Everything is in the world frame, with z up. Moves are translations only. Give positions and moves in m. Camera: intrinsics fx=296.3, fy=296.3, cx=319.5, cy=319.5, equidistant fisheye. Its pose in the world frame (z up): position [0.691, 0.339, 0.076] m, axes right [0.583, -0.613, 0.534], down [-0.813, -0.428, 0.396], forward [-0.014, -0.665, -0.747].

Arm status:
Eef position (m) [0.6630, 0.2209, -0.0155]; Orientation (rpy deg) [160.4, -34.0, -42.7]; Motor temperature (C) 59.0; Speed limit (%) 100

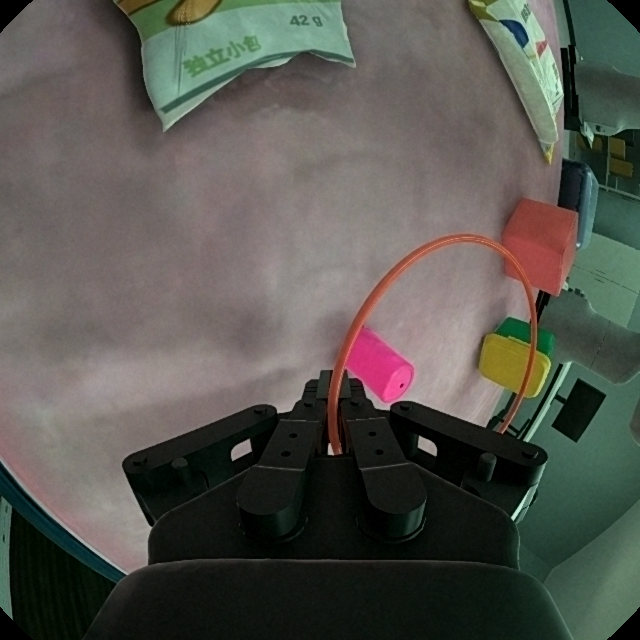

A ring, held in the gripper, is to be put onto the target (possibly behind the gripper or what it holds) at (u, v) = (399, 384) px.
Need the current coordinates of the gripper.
[0.6630, 0.2209, -0.0155]

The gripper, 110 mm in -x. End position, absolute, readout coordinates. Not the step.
[0.5530, 0.2209, -0.0155]

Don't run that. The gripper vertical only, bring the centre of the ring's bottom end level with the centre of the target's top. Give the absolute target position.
[0.6630, 0.2209, -0.0480]
